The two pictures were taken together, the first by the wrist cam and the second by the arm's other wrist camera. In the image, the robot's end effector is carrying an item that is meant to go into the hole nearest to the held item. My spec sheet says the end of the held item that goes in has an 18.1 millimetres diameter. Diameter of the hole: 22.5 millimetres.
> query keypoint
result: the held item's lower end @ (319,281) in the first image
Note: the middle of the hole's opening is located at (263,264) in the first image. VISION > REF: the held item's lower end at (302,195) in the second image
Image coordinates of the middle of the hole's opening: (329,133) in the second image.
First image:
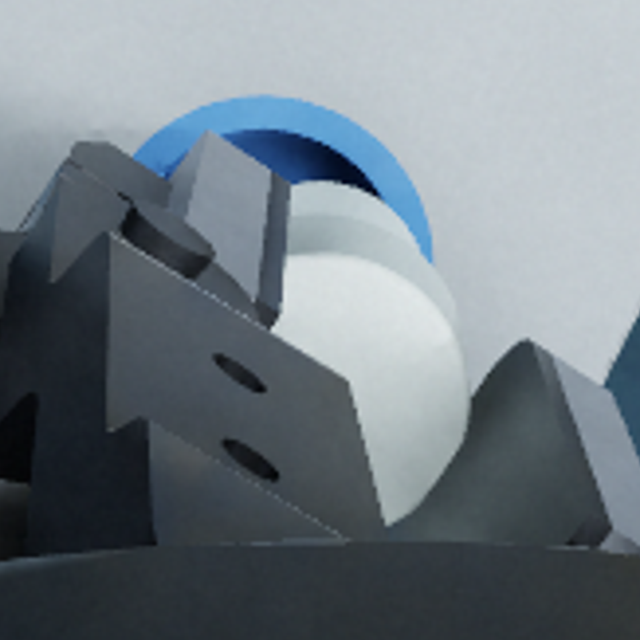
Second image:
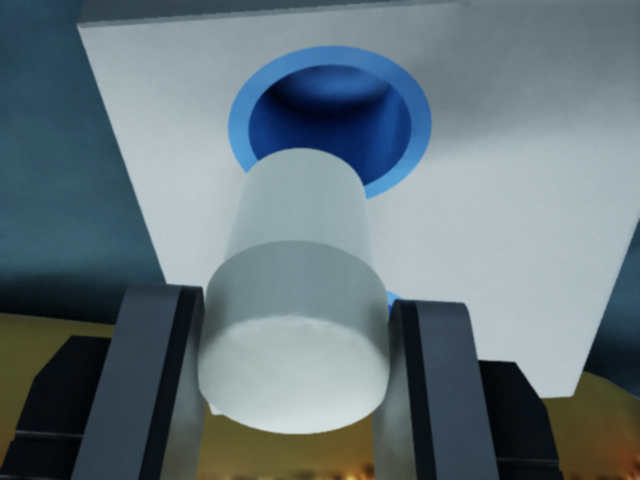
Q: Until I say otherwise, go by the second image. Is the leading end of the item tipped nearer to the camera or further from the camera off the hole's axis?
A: Further
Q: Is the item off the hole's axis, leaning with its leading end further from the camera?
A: Yes
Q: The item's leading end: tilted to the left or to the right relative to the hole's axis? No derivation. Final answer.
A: Right
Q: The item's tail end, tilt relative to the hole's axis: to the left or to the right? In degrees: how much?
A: 2 degrees left
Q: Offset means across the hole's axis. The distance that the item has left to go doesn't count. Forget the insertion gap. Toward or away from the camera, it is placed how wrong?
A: Too far away from the camera
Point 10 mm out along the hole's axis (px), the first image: (259,288)
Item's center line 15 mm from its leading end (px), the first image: (319,336)
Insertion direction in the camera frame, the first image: [0.01, -0.12, 0.99]
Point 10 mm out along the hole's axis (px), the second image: (332,183)
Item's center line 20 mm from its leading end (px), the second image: (296,310)
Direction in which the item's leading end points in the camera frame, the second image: [0.02, -0.69, 0.72]
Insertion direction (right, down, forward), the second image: [-0.02, -0.74, 0.67]
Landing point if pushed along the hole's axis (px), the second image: (302,149)
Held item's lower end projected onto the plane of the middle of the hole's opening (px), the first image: (320,259)
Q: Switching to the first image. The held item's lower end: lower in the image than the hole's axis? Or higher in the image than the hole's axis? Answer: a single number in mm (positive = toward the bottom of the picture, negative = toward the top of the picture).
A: -0.5
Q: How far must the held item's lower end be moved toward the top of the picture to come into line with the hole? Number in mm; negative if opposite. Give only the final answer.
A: -0.5
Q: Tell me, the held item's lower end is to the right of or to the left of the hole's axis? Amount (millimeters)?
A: 4.7 mm right
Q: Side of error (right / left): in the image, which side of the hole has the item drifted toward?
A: Right
